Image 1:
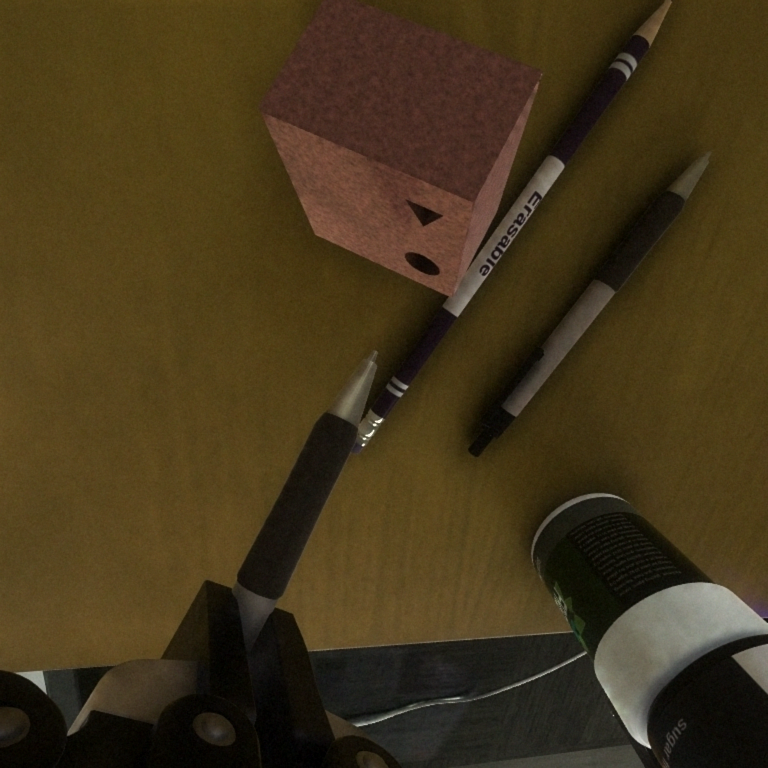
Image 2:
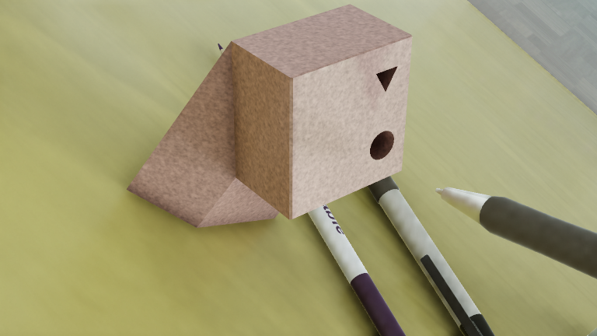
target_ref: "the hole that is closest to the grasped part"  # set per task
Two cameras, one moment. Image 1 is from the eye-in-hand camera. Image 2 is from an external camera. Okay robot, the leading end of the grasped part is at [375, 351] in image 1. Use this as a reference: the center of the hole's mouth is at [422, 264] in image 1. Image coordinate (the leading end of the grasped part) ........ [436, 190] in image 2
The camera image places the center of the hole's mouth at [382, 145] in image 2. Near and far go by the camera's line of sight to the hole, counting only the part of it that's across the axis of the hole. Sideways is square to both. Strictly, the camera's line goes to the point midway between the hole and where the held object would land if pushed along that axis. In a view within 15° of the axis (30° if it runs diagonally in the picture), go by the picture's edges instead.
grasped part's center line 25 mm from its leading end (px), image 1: [329, 446]
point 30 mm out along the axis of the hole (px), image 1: [363, 374]
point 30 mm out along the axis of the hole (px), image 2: [456, 192]
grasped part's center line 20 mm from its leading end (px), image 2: [494, 213]
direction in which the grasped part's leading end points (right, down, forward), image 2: [-0.65, -0.29, 0.70]
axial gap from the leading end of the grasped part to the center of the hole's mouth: 23 mm
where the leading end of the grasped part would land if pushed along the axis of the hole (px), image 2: [380, 153]
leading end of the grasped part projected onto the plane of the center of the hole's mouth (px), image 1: [420, 267]
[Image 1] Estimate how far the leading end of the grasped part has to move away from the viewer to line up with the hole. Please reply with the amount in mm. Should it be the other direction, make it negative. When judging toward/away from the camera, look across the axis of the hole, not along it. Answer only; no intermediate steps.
-3
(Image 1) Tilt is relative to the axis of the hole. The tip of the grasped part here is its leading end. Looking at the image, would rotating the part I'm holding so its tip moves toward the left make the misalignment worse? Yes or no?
Yes
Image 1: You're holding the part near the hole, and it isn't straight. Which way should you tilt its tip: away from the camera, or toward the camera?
toward
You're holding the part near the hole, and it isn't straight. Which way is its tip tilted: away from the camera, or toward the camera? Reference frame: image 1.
away
